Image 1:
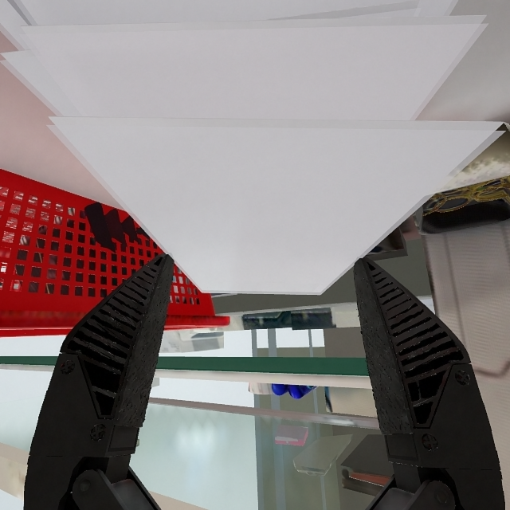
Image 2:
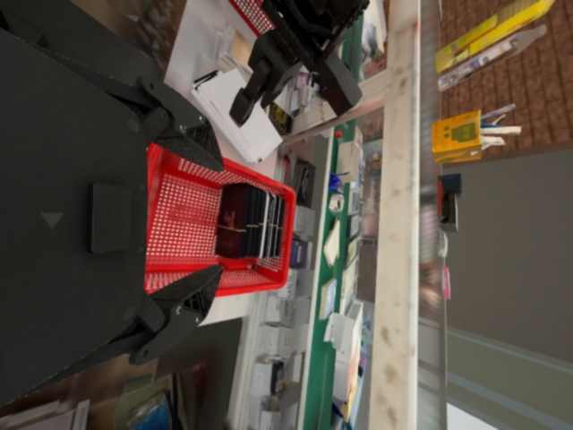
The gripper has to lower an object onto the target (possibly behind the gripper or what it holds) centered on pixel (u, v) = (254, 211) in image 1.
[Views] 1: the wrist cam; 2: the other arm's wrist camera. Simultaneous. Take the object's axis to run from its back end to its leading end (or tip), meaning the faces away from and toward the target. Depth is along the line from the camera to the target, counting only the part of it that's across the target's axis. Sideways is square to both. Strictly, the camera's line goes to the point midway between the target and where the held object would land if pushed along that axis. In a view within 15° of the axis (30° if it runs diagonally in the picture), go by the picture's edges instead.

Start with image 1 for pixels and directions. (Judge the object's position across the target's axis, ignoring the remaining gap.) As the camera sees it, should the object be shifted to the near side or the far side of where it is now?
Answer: the near side
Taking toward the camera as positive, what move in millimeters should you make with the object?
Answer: 5.8 mm
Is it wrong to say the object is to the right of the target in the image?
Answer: No
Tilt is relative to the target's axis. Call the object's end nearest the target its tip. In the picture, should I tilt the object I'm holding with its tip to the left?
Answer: Yes
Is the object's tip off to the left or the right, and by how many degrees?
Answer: The right, 4°
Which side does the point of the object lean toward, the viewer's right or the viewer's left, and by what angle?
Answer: The viewer's right, 4°
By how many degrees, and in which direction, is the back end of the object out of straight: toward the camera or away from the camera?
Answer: 3°, toward the camera
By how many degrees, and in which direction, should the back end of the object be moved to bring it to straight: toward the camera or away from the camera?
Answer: 3°, away from the camera
